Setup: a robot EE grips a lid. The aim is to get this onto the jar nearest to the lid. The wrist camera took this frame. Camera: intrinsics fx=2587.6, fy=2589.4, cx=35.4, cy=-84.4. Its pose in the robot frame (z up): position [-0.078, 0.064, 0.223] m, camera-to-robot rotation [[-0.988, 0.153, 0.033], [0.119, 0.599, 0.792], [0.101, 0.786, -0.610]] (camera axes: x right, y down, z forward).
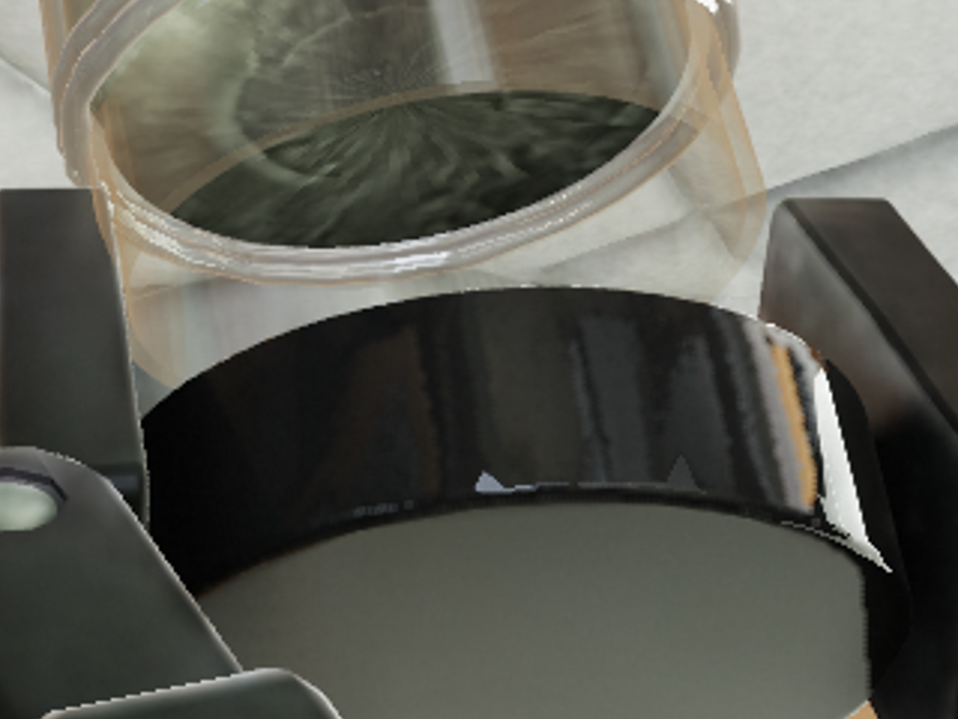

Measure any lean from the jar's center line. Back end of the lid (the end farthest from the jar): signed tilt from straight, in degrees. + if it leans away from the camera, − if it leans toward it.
-3°
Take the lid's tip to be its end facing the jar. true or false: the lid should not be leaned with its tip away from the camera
true
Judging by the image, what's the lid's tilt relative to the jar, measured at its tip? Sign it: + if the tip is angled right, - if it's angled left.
4°
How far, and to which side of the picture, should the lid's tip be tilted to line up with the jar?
4° to the left
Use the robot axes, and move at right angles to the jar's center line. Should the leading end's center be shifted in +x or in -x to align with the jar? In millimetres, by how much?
0.5 mm +x
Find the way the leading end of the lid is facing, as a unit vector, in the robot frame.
[-0.07, 0.04, -1.00]
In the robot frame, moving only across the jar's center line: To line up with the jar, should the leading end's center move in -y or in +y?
-y
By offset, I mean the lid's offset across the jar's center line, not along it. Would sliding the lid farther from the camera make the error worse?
Yes
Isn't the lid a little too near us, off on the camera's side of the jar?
No
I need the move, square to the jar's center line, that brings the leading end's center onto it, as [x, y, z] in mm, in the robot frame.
[0.5, -5.4, 0.0]
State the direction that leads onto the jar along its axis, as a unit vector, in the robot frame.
[0.00, 0.00, -1.00]
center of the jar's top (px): [435, 268]
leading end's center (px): [481, 482]
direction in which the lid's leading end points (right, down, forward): [-0.02, -0.77, 0.64]
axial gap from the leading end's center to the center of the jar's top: 11.7 mm
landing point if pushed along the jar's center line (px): [442, 310]
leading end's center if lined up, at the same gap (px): [474, 443]
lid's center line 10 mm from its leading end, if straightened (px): [517, 643]
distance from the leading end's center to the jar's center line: 5.5 mm
